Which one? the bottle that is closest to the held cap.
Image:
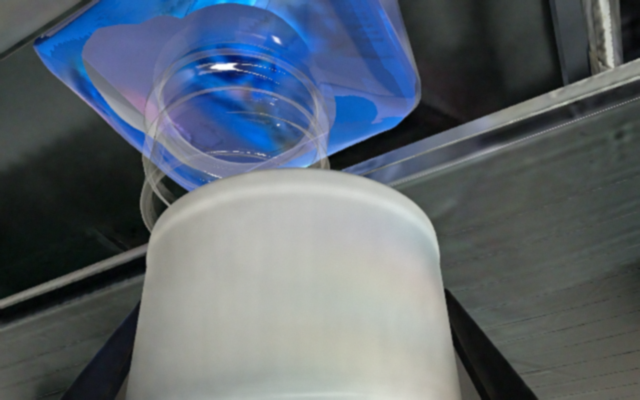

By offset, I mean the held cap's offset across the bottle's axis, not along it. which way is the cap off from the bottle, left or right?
right
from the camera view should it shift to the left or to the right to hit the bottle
to the left
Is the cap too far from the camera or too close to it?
Too close to the camera, by 11.3 mm.
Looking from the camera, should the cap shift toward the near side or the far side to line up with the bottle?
Far side
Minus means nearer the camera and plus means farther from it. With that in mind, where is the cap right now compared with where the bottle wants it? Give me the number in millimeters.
-11.3 mm
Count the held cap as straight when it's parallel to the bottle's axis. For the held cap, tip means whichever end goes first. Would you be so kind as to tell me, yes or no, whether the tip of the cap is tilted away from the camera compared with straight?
No
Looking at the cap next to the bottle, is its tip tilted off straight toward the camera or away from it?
Its tip is tilted off toward the camera.
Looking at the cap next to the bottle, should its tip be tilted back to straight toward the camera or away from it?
Its tip should be tilted back away from the camera.
